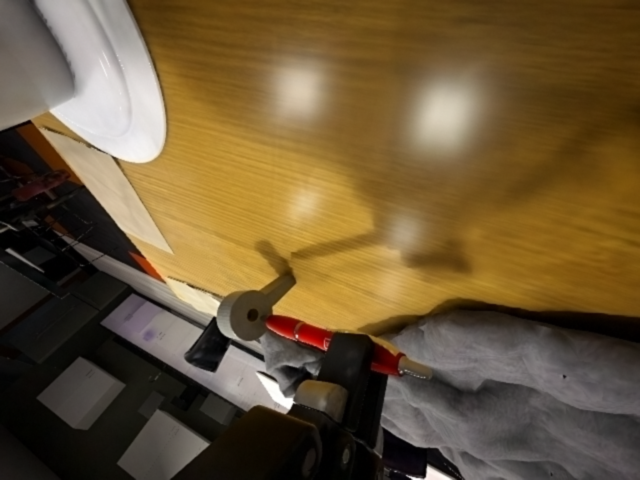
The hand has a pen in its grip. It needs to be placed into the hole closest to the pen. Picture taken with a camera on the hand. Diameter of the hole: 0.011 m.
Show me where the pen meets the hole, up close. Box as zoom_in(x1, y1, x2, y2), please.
zoom_in(200, 250, 300, 350)
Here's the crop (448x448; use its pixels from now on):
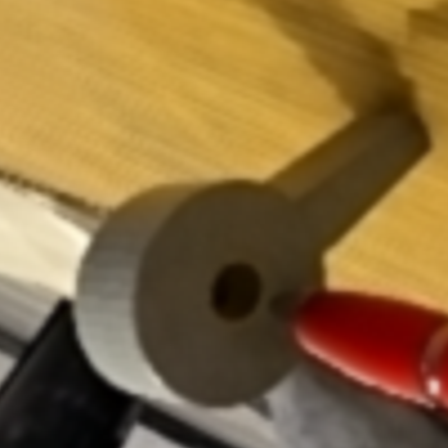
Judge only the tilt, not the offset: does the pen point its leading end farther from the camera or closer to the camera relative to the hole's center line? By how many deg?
Farther, 3°
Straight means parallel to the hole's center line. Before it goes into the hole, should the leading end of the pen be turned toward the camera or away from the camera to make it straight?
toward
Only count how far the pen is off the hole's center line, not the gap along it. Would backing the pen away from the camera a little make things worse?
Yes
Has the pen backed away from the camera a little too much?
Yes
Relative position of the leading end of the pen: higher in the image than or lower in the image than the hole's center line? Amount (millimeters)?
Lower, 2 mm
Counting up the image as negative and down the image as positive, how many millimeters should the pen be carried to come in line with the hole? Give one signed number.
-2 mm
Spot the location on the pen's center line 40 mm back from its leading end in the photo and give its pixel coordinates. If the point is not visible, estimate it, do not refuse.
[407, 348]
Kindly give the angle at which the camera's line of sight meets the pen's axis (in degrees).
32°
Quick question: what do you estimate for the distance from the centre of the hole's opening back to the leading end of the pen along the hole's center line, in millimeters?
12 mm
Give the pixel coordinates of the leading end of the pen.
[278, 305]
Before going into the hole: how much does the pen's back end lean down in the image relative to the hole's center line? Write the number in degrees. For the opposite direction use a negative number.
6
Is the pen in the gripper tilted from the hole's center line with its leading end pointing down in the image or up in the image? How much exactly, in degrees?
Up, 6°
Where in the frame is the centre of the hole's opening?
[237, 291]
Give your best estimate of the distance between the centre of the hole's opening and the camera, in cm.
22.3 cm
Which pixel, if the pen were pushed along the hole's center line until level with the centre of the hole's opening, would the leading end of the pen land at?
[243, 301]
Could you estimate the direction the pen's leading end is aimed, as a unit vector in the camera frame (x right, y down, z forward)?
[-0.68, 0.07, 0.73]
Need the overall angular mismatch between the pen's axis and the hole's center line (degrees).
7°
